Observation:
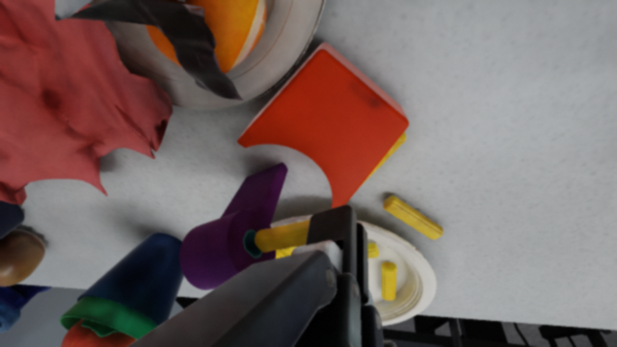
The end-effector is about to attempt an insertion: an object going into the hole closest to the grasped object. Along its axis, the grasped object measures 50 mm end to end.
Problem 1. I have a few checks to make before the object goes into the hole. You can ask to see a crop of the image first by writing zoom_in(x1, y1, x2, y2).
zoom_in(240, 190, 350, 300)
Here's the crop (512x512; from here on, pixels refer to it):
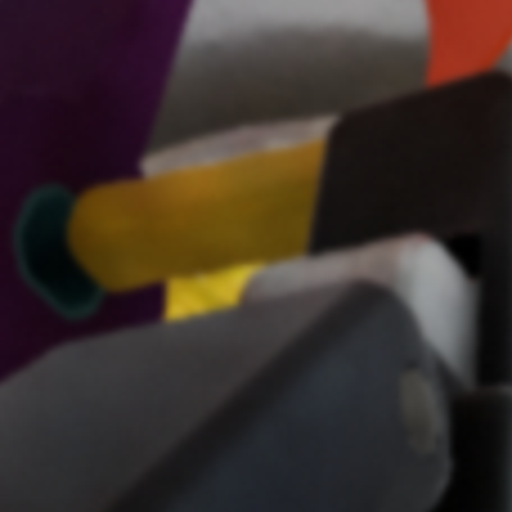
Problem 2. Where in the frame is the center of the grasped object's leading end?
(92, 241)
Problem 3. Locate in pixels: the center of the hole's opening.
(64, 251)
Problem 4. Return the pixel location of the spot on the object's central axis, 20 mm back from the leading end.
(229, 214)
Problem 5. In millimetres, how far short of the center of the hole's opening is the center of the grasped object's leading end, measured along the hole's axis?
1.5 mm
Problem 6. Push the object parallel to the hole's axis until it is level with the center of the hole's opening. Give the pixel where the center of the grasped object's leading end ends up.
(83, 244)
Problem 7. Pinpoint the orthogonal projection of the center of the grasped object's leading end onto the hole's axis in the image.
(73, 248)
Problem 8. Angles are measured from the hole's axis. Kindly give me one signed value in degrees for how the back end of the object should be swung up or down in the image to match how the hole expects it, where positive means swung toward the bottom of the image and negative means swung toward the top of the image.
-3°
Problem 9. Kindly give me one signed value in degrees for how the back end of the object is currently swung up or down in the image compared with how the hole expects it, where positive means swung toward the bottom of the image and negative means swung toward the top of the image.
+3°
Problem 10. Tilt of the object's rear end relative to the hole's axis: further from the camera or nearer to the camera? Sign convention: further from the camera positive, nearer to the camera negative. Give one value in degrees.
2
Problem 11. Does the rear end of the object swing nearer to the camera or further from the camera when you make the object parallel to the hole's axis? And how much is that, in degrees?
2° nearer
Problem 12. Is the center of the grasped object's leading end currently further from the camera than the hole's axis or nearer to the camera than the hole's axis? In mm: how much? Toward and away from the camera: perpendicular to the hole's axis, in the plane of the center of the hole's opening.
3.5 mm further
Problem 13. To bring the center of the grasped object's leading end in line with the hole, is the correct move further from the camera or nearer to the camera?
Nearer
